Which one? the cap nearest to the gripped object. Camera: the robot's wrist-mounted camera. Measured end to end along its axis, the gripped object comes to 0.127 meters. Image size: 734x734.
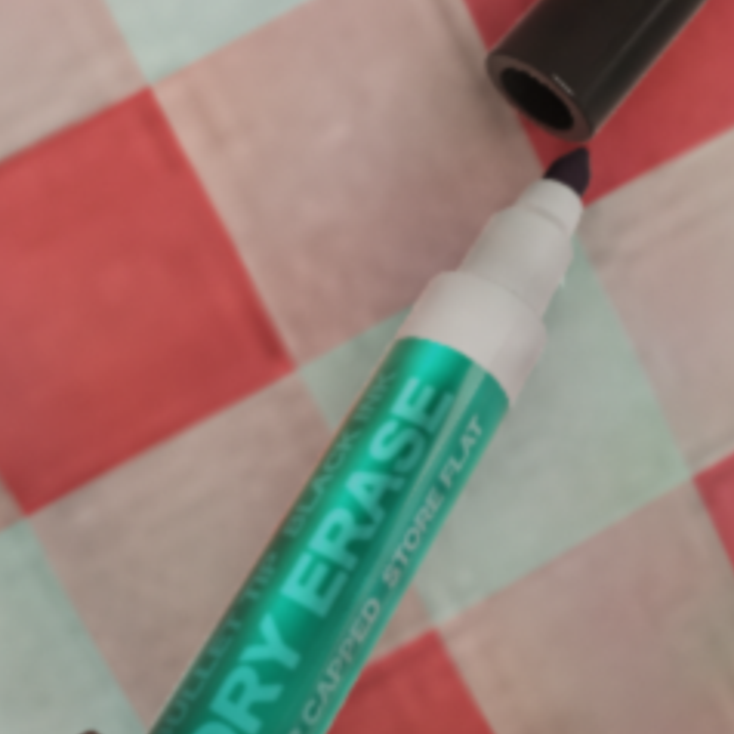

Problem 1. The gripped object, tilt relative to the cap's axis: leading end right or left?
left

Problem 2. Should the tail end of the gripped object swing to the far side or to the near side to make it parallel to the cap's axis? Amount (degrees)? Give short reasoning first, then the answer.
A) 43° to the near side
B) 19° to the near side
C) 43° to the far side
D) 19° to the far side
If it were straight, the gripped object would be seen about 71° from end-on
It's seen about 52° from end-on
Its tail end leans 71 - 52 = 19° to the near side, so its leading end points to the far side
Answer: D
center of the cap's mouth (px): [536, 99]
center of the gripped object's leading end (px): [584, 150]
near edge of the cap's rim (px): [546, 85]
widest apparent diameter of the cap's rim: 90 px
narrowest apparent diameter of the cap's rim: 32 px
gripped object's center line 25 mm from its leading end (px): [492, 304]
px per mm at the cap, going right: 8.2
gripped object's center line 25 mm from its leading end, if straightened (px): [448, 303]
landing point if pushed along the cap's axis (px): [589, 144]
